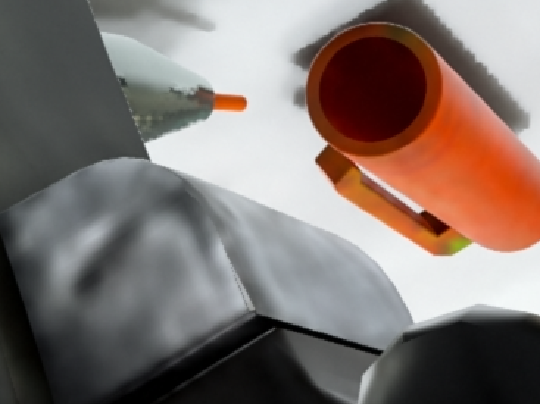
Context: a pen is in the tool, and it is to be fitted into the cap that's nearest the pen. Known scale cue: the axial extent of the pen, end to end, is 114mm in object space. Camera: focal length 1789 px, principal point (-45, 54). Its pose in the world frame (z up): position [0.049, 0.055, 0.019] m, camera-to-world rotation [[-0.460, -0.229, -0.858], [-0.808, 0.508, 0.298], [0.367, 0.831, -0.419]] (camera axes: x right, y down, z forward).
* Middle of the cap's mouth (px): (371, 88)
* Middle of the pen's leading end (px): (240, 103)
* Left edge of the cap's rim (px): (318, 95)
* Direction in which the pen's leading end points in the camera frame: [0.59, 0.06, 0.80]
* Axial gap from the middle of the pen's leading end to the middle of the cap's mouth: 1.49 cm
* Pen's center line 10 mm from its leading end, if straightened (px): (197, 75)
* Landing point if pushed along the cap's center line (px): (294, 139)
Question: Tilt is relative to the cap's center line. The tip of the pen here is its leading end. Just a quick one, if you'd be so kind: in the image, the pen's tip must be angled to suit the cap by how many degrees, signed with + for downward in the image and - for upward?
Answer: +9°
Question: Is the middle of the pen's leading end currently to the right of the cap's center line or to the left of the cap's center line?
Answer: Left
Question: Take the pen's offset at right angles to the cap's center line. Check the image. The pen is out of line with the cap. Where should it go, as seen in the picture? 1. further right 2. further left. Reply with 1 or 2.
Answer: 1
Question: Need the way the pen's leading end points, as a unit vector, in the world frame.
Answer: [-0.98, -0.21, -0.07]
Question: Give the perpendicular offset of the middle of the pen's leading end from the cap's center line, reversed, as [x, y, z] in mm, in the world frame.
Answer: [0.0, -8.1, -0.5]
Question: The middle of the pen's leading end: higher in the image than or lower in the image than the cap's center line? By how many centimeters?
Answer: Lower, 0.38 cm
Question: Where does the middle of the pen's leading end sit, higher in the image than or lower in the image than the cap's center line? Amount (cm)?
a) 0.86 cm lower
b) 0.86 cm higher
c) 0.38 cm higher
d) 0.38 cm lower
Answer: d
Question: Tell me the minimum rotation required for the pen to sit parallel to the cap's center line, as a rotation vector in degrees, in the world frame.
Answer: [0, 5, -12]
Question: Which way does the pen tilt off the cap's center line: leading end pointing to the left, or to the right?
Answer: Right
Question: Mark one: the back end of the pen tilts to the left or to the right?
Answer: left
